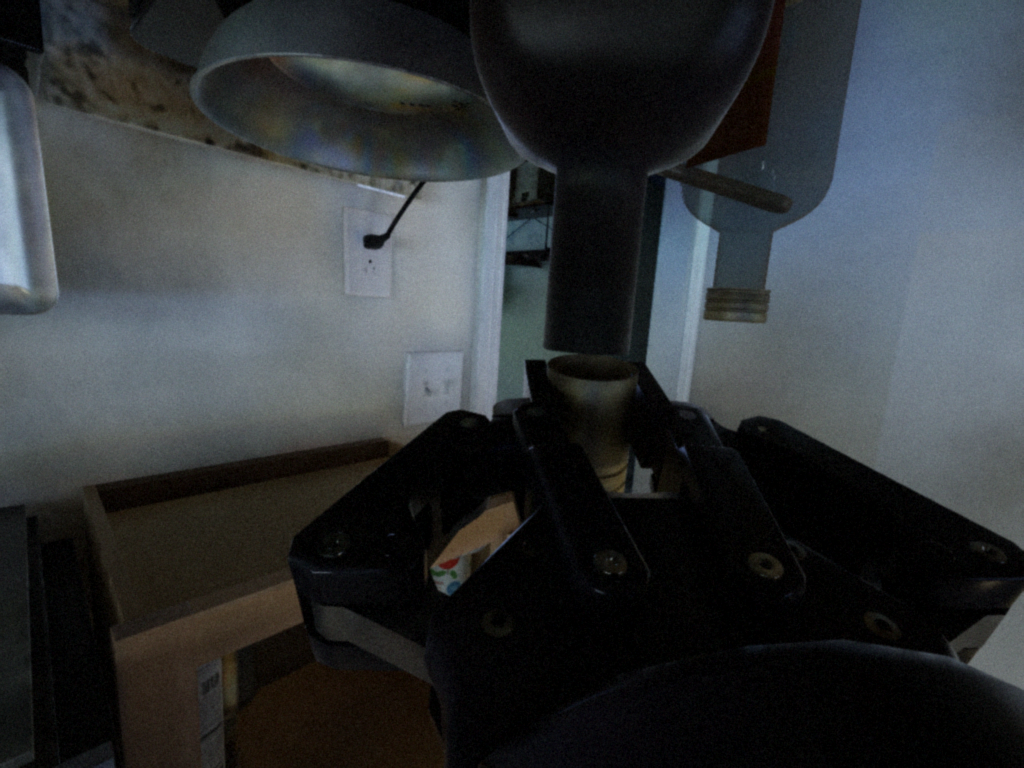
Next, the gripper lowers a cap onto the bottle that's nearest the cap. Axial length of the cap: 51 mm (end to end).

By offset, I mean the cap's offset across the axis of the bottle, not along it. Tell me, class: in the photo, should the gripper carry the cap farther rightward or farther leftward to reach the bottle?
It should carry it farther leftward.
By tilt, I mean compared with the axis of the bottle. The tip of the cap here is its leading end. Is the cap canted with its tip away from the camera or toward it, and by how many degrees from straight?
Tip toward the camera, 11°
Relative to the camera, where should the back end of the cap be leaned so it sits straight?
Toward the camera
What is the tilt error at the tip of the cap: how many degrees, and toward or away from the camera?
11° toward the camera
